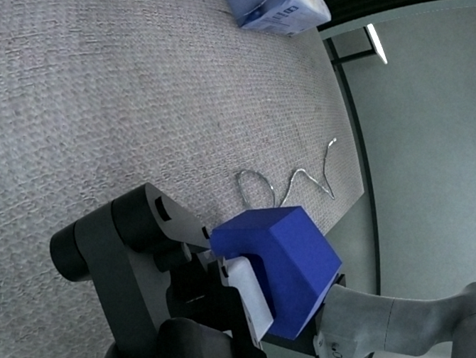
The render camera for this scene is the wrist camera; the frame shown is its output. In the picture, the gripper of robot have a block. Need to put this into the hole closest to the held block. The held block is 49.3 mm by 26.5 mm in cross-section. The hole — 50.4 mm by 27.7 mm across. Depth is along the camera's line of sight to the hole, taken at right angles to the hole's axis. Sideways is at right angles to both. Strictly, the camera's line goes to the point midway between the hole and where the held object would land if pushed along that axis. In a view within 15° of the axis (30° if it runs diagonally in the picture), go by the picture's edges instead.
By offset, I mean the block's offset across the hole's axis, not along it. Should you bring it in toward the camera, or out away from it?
Out away from it
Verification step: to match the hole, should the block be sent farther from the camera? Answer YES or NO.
YES
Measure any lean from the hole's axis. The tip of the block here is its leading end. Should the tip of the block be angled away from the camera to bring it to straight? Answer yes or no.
no
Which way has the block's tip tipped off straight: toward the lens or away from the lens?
Away from the lens, by 10.5°.
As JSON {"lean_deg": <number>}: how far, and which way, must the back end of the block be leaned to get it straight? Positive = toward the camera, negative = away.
{"lean_deg": -10.5}
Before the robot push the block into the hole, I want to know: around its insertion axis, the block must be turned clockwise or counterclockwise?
Clockwise
